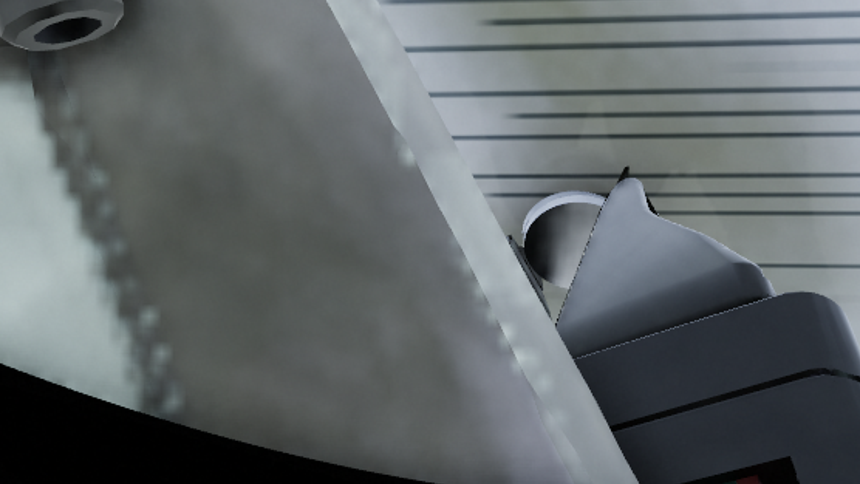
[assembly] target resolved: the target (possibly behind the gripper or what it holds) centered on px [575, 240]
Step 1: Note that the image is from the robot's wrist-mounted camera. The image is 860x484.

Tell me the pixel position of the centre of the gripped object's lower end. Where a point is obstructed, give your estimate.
[578, 237]
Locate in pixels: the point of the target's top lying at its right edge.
[629, 241]
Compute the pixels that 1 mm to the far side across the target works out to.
4.0
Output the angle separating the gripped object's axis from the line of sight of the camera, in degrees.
36
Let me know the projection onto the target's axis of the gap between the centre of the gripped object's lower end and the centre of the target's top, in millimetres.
2
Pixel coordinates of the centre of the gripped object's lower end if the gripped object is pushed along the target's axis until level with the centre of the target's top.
[578, 230]
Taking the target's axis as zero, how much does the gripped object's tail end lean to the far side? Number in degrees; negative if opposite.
-5
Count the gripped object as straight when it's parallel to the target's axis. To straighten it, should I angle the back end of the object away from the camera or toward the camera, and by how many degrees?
Away from the camera, 5 degrees
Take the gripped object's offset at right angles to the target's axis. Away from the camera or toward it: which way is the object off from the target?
toward
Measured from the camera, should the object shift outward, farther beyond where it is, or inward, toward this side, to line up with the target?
Outward
